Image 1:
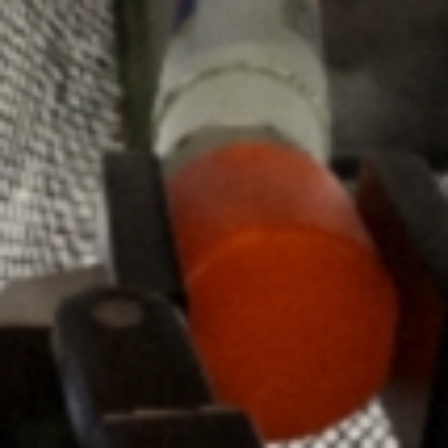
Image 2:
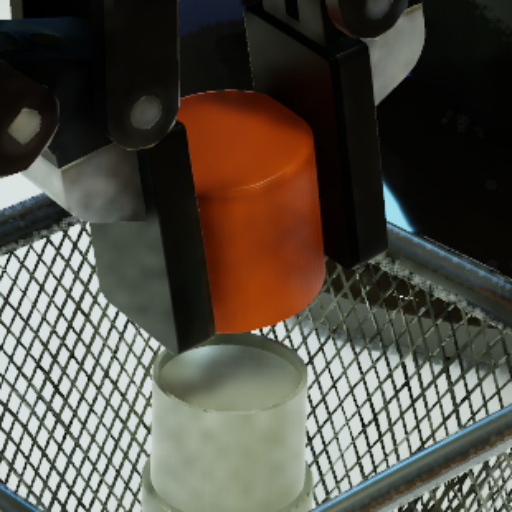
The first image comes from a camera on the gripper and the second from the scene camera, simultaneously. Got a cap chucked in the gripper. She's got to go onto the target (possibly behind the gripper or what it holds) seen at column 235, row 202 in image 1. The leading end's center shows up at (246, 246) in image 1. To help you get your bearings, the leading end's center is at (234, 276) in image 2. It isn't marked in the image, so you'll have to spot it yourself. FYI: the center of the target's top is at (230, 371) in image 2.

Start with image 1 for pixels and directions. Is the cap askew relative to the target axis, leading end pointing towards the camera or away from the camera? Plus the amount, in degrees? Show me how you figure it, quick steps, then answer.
Leading end at (246, 246)
20 mm back along its center line: (271, 320)
If it were straight, that would be at (243, 325)
The difference has a component of 5.4 px towards the camera
At about 7.81 px/mm, that's 5.4 / 7.81 = 0.7 mm
Its rear end leans asin(0.7 / 20) = 2° that way, so its leading end points away from the camera
Final answer: away, 2°

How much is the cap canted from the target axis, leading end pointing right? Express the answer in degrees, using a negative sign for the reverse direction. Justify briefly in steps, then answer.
Leading end at (246, 246)
20 mm back along its center line: (271, 320)
If it were straight, that would be at (243, 325)
The difference has a component of 28.5 px right
At about 9.08 px/mm, that's 28.5 / 9.08 = 3.1 mm
Its rear end leans asin(3.1 / 20) = 9° that way, so its leading end points left
Final answer: -9

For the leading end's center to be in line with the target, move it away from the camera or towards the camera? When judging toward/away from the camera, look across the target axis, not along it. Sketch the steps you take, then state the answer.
Image 1: leading end at (246, 246), target at (235, 202)
Image 2: leading end at (234, 276), target at (230, 371)
Let g be the gap along the axis, d the offset away from image 1's camera, and s the offset to the right in image 1
s ≈ 1.6 mm
In image 1 it looks 5.4 mm out along the axis: 0.41 g + 0.91 d - 0.01 s = 5.4
In image 2 it looks 14.1 mm out along the axis: 0.84 g + 0.42 d - 0.33 s = 14.1
Solving: g = 18.6 mm, d = -2.4 mm
Final answer: away
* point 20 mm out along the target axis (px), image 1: (231, 268)
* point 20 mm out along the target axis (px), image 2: (233, 258)
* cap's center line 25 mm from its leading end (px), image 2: (219, 140)
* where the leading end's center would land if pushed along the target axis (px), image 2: (231, 382)
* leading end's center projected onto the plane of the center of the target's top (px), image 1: (248, 186)
